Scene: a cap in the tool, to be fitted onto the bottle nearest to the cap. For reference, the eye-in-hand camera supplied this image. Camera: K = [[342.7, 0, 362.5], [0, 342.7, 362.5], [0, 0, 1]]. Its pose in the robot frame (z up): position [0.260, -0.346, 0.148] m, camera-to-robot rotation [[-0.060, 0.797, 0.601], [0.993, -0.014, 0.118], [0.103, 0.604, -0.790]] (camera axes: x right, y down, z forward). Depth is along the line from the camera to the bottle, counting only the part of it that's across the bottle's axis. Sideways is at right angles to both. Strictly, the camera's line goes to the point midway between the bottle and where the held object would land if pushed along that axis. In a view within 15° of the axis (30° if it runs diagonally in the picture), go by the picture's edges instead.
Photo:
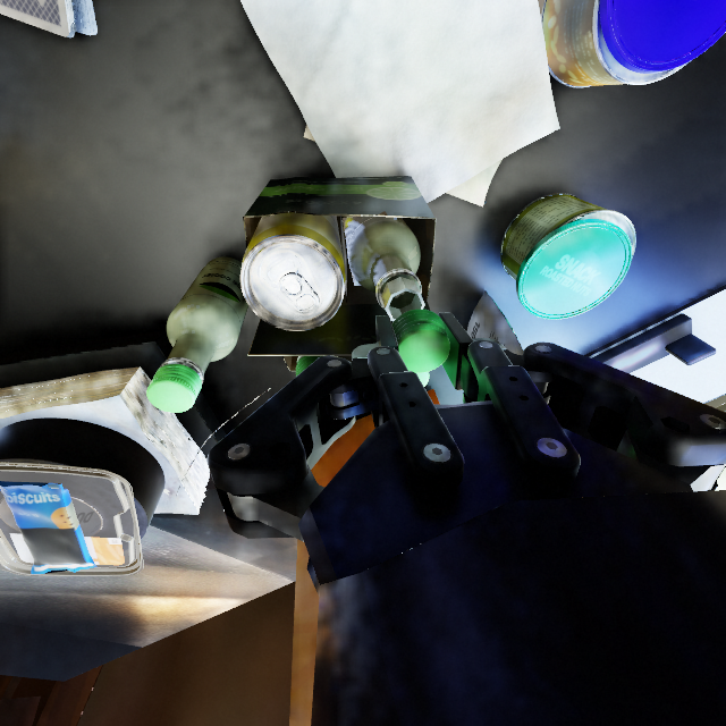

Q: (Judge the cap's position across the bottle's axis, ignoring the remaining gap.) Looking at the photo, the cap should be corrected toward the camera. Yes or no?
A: Yes
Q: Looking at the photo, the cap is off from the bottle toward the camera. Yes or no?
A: No
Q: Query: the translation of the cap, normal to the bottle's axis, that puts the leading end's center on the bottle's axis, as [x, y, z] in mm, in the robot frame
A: [-2.0, -1.4, 0.0]
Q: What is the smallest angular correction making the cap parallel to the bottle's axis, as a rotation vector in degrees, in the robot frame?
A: [-3, -4, 0]
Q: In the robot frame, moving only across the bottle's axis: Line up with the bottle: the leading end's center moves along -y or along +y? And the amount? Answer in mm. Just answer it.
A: 1.4 mm -y
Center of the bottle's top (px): (405, 307)
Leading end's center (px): (415, 330)
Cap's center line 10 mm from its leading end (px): (419, 343)
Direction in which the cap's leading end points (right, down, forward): [-0.05, -0.66, 0.75]
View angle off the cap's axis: 38°
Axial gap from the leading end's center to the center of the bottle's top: 19.3 mm
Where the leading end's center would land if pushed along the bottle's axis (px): (407, 310)
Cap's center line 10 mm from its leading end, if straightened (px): (420, 342)
